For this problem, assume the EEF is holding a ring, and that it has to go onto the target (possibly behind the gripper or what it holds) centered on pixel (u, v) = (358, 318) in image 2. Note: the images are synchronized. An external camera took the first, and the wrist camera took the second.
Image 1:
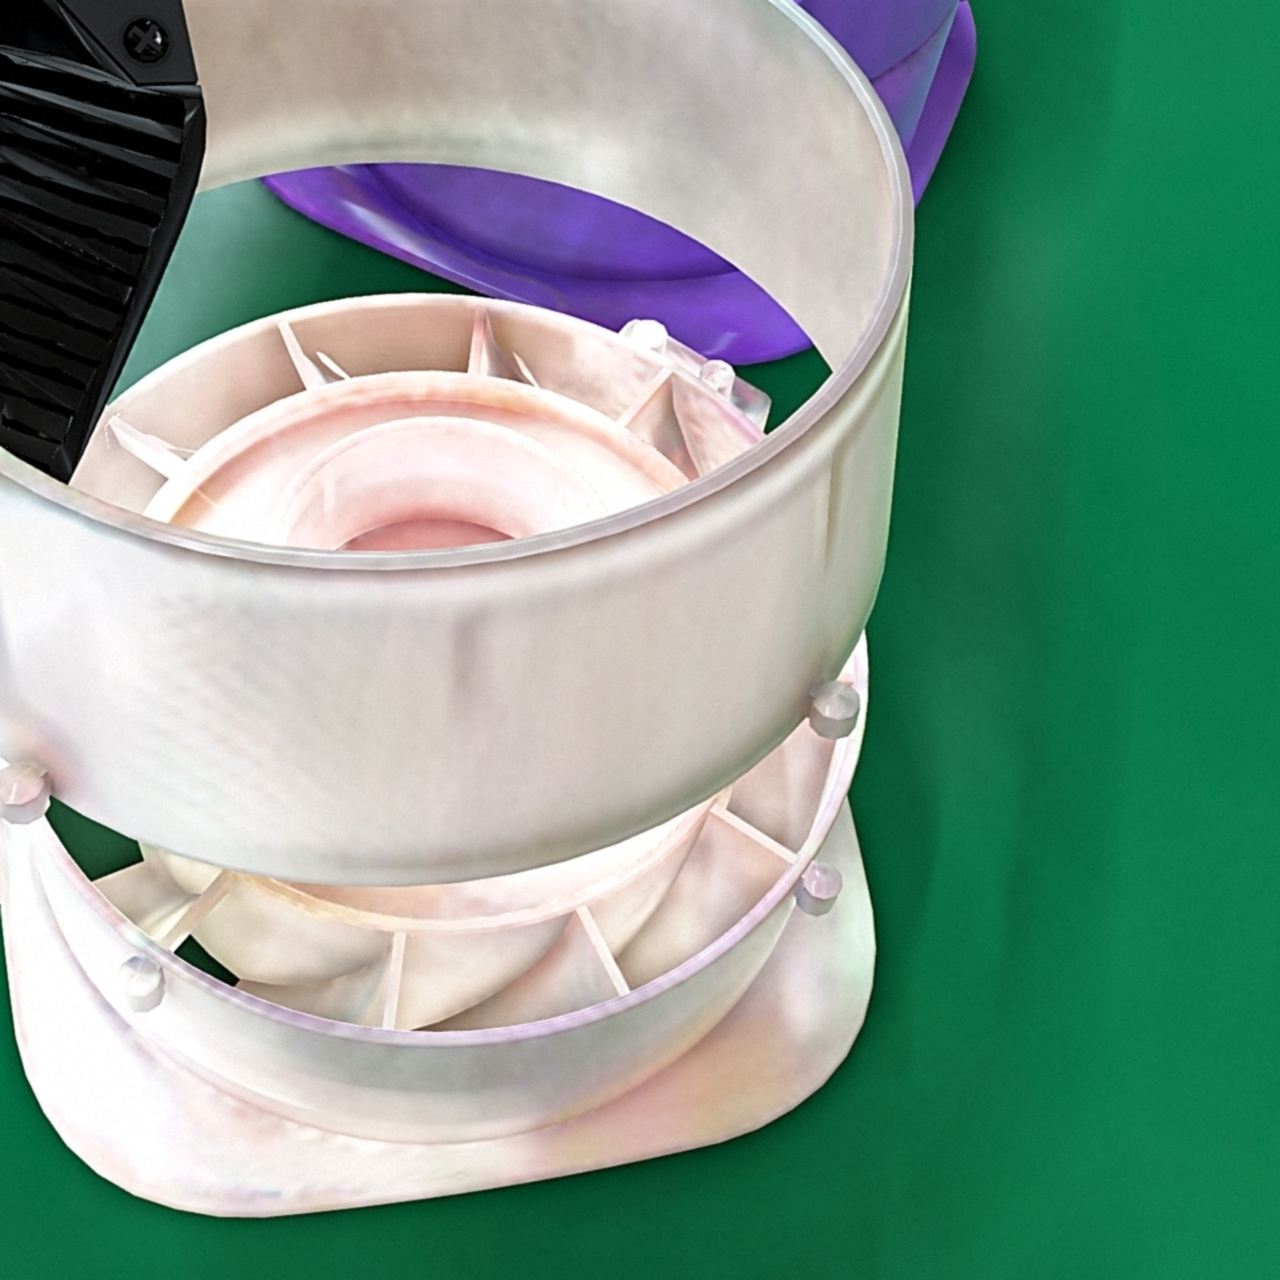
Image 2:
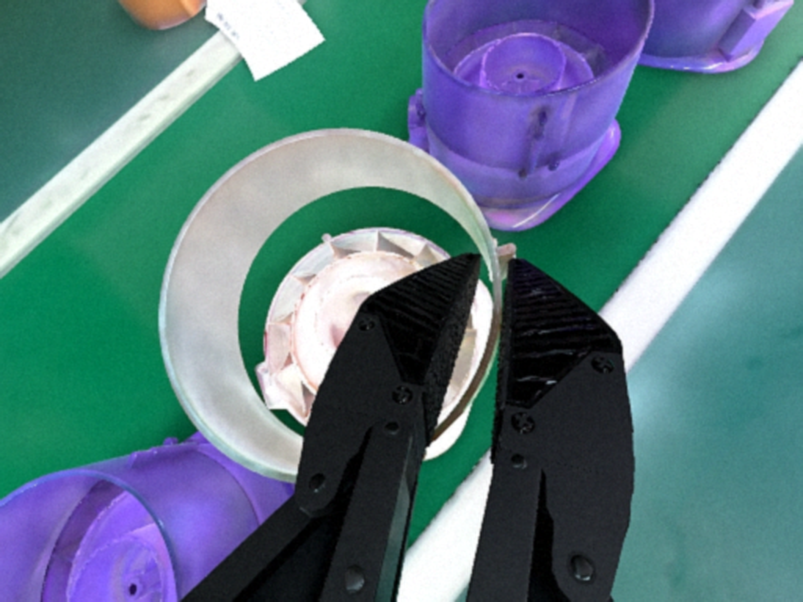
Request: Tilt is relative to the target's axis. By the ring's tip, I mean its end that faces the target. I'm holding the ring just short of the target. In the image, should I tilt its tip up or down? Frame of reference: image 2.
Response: Down
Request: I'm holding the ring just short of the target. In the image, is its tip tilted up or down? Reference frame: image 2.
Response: Up
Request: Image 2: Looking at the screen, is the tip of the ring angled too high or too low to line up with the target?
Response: Too high
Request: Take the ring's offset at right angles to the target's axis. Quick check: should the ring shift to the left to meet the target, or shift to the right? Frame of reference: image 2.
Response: It should shift to the left.
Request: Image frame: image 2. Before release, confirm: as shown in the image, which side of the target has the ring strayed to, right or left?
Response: Right
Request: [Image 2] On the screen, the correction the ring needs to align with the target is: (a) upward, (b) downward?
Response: (a) upward
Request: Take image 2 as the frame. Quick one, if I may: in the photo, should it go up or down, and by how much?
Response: Up, 2.8 mm
